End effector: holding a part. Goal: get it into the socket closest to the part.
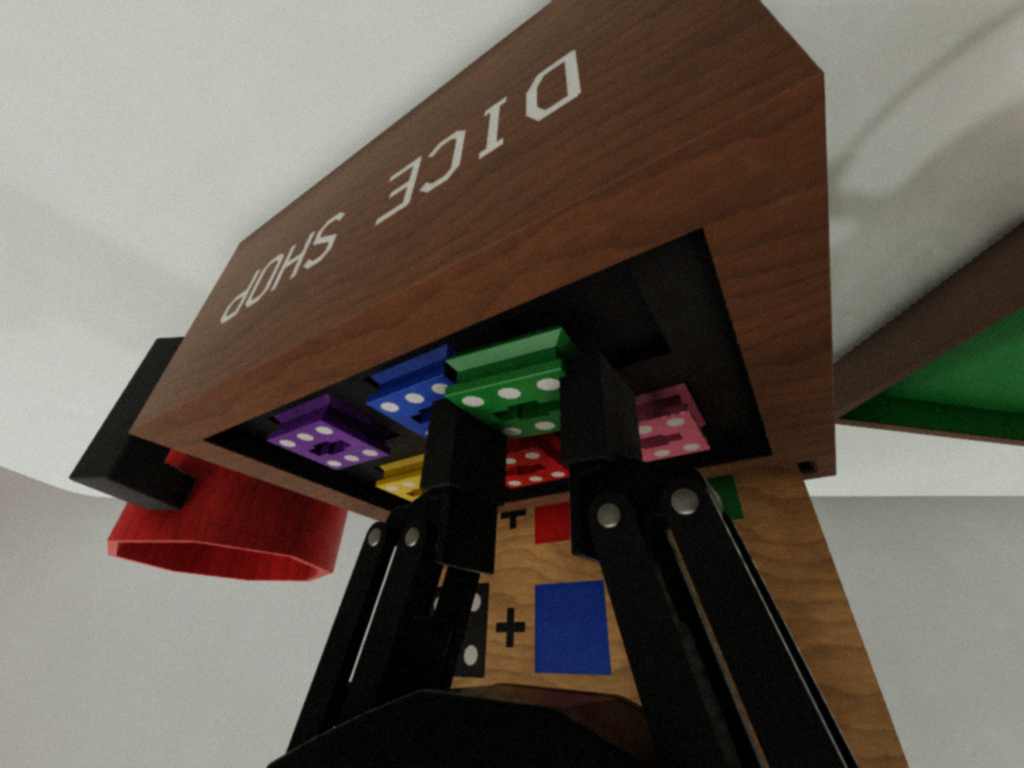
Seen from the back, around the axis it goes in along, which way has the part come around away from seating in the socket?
Clockwise

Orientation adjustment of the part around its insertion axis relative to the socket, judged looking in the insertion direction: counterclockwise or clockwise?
counterclockwise

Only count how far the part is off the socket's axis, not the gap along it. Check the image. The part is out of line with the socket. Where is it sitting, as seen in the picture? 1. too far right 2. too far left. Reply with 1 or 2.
2

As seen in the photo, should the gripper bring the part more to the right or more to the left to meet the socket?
It should bring it more to the right.

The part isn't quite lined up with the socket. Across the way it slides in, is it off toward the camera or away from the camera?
away

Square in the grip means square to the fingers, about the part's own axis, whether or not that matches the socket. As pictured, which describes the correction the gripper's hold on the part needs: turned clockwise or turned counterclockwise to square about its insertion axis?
It needs to be turned counterclockwise.

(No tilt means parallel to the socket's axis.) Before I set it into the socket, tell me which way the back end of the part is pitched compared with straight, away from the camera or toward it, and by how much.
Away from the camera by 4°

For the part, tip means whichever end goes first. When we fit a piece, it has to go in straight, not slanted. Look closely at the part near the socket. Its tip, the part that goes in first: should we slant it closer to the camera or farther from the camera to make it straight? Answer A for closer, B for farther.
B

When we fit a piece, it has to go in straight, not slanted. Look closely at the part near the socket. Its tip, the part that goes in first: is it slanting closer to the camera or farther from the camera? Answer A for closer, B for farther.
A
